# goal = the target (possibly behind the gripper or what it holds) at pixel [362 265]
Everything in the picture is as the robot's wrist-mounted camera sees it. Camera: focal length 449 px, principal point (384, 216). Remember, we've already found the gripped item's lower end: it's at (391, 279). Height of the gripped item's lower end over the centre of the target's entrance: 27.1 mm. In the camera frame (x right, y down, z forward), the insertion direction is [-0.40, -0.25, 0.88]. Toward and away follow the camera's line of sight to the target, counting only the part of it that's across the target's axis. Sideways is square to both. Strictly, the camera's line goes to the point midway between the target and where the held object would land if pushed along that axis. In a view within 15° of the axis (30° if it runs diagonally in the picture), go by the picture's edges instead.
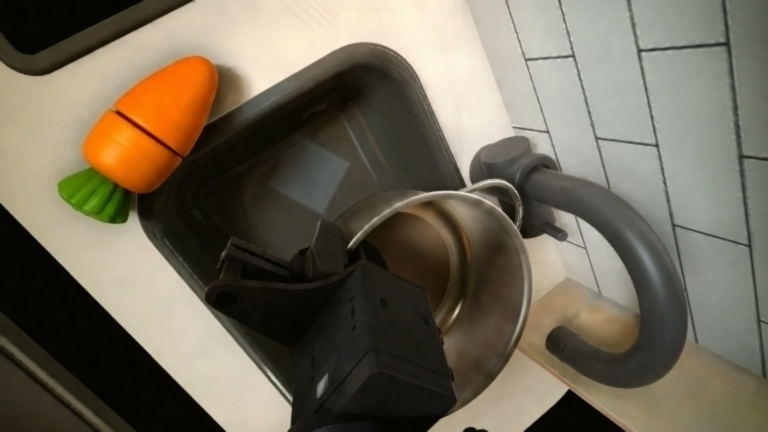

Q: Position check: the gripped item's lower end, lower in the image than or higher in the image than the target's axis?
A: higher
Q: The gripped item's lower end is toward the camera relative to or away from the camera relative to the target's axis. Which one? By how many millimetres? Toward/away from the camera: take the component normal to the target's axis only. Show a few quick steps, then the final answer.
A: Leading end at (391, 279), target at (362, 265)
Gap along the axis ≈ 27.1 mm
Pushed straight in, it lands at (373, 263)
Its miss has a component of 7.7 px away from the camera
Scale that way ≈ 1.34 px/mm
Offset = 7.7 / 1.34 = 5.7 mm
Final answer: 5.7 mm away
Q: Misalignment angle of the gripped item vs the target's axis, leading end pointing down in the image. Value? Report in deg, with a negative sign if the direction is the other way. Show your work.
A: Leading end at (391, 279)
50 mm back along its center line: (434, 311)
If it were straight, that would be at (432, 316)
The difference has a component of 5.1 px up in the image
At about 2.01 px/mm, that's 5.1 / 2.01 = 2.5 mm
Its back end leans asin(2.5 / 50) = 3° that way, so its leading end points down in the image
Final answer: 3
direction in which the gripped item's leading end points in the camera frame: [-0.42, -0.20, 0.89]
